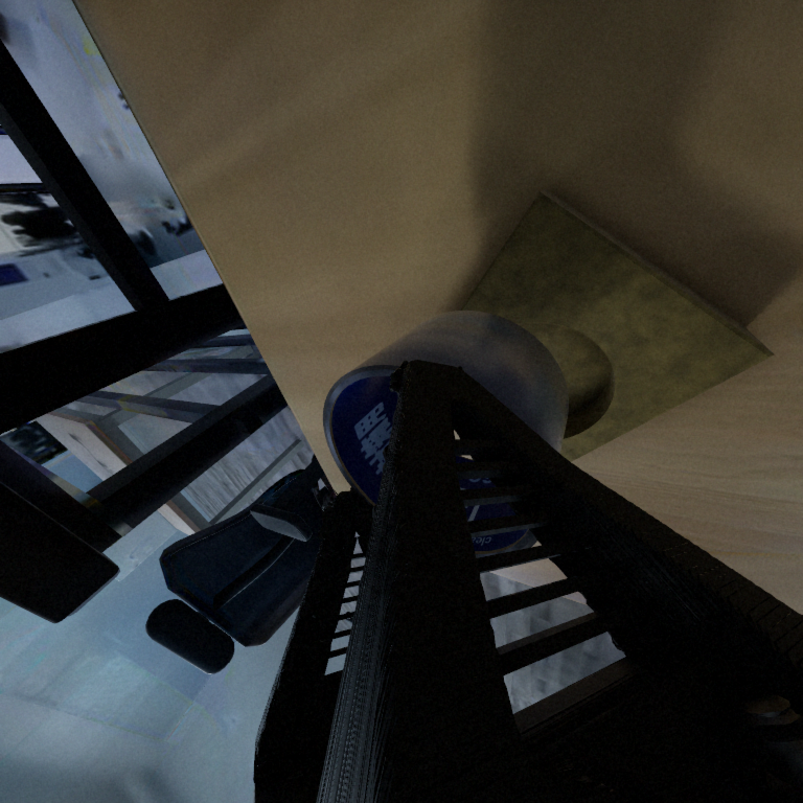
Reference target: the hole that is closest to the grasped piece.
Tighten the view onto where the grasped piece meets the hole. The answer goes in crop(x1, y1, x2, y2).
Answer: crop(270, 160, 680, 570)
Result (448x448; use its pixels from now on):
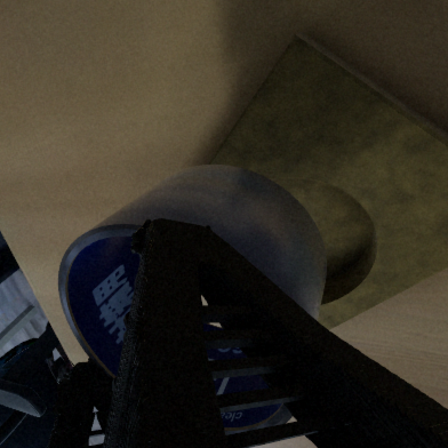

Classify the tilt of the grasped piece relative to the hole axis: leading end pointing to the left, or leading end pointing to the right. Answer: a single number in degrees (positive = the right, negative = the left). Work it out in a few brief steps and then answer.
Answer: Leading end at [216, 261]
10 mm back along its center line: [208, 273]
If it were straight, that would be at [210, 274]
The difference has a component of 2.2 px to the left
At about 2.46 px/mm, that's 2.2 / 2.46 = 0.9 mm
Its back end leans asin(0.9 / 10) = 5° that way, so its leading end points to the right
So: 5

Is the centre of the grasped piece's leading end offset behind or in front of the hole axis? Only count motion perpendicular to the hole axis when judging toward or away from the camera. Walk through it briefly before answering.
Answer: Leading end at [216, 261], hole at [283, 250]
Gap along the axis ≈ 51.3 mm
Pushed straight in, it lands at [241, 209]
Its miss has a component of 28.2 px toward the viewer
Scale that way ≈ 1.6 px/mm
Offset = 28.2 / 1.6 = 17.6 mm
So: in front

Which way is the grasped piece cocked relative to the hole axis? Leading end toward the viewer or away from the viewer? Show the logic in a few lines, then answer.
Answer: Leading end at [216, 261]
10 mm back along its center line: [208, 273]
If it were straight, that would be at [210, 274]
The difference has a component of 0.6 px toward the viewer
At about 1.86 px/mm, that's 0.6 / 1.86 = 0.3 mm
Its back end leans asin(0.3 / 10) = 2° that way, so its leading end points away from the viewer
So: away

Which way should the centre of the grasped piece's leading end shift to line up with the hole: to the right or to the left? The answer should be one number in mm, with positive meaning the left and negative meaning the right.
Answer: -27.8

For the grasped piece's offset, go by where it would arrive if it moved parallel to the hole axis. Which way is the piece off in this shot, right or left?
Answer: It's off to the left.
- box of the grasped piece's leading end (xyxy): [135, 164, 326, 335]
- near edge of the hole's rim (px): [313, 179]
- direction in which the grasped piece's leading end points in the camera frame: [0.51, -0.51, 0.70]
